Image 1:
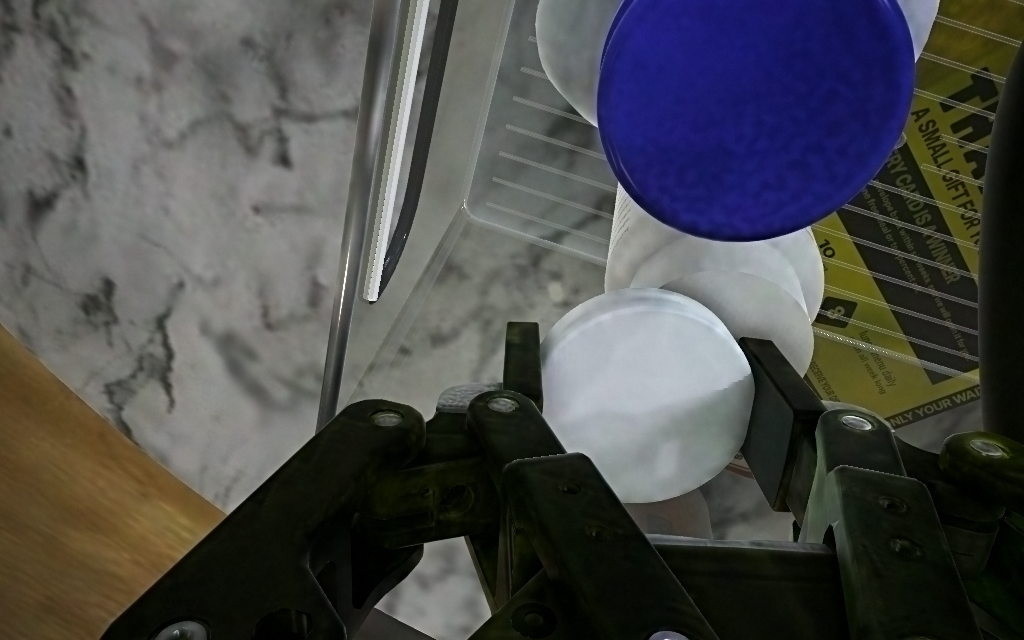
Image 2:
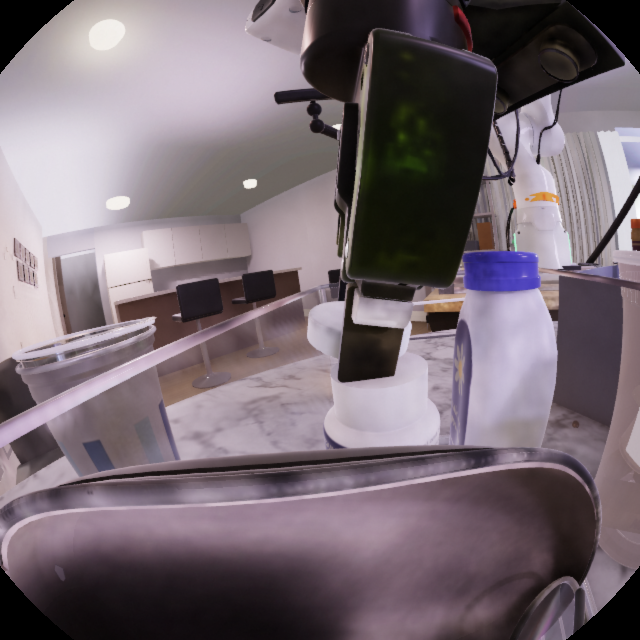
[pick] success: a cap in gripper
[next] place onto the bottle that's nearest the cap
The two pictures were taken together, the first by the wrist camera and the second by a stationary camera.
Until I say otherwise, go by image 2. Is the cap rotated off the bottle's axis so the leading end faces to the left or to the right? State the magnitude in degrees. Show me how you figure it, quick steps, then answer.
Leading end at (357, 338)
10 mm back along its center line: (360, 318)
If it were straight, that would be at (355, 317)
The difference has a component of 4.9 px to the right
At about 2.2 px/mm, that's 4.9 / 2.2 = 2.2 mm
Its back end leans asin(2.2 / 10) = 13° that way, so its leading end points to the left
So: left, 13°
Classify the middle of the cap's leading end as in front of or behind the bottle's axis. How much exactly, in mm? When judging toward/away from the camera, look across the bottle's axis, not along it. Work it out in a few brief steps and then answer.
Image 2: leading end at (357, 338), bottle at (378, 366)
Image 1: leading end at (634, 386), bottle at (716, 349)
Let g be the gap along the axis, d the offset away from image 2's camera, and s the offset to the right in image 2
s ≈ -8.2 mm
In image 2 it looks 13.7 mm out along the axis: 0.93 g + 0.37 d + 0.01 s = 13.7
In image 1 it looks -17.9 mm across the axis (right is positive): -0.94 d + 0.35 s = -17.9
Solving: g = 8.5 mm, d = 16.0 mm
So: behind, 16.0 mm
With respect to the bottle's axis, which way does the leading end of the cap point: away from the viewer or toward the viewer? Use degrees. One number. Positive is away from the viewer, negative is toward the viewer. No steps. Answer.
8
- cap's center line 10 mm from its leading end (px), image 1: (641, 408)
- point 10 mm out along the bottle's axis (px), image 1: (718, 377)
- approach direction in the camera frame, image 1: [0.17, -0.56, 0.81]
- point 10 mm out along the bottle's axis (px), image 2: (377, 343)
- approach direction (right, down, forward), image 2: [0.14, 0.97, 0.19]
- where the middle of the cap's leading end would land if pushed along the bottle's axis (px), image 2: (359, 356)
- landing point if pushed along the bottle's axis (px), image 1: (636, 363)
